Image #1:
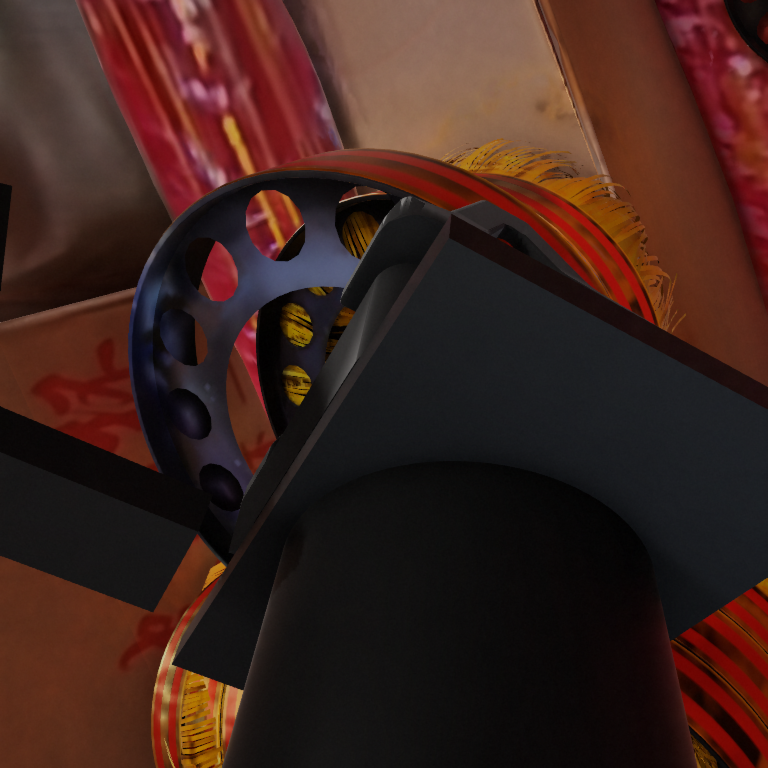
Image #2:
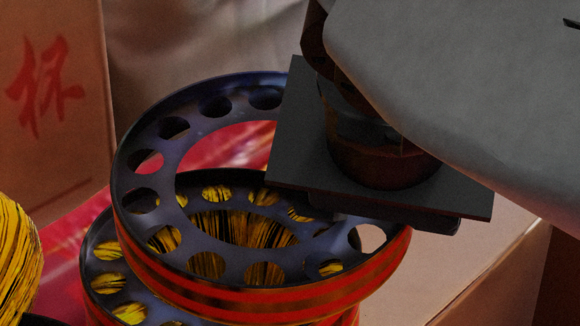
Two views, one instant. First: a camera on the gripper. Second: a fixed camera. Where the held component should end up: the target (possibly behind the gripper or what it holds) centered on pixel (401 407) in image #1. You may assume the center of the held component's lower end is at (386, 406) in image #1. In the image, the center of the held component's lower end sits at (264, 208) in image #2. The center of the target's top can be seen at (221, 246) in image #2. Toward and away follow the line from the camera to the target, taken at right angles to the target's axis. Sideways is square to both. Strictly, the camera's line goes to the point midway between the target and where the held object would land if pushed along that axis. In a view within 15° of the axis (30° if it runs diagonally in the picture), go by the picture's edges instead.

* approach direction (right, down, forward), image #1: [0.60, -0.33, 0.73]
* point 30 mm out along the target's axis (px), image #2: (219, 205)
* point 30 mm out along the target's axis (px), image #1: (354, 436)
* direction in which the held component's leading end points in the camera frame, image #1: [0.46, -0.42, 0.78]
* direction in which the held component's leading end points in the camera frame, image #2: [-0.01, 0.72, 0.70]
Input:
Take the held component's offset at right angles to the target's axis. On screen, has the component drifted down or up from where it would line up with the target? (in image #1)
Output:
Up
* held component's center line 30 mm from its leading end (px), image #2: (264, 170)
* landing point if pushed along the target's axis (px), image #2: (265, 259)
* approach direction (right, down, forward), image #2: [-0.01, 0.83, 0.56]
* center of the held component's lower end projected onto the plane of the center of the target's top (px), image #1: (445, 372)
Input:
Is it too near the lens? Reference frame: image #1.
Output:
Yes
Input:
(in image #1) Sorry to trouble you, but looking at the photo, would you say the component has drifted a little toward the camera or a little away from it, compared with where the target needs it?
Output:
toward
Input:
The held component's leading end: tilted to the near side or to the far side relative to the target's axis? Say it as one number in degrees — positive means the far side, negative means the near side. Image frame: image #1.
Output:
+5
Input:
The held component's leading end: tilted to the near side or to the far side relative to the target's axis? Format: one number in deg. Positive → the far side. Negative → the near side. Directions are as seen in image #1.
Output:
+5
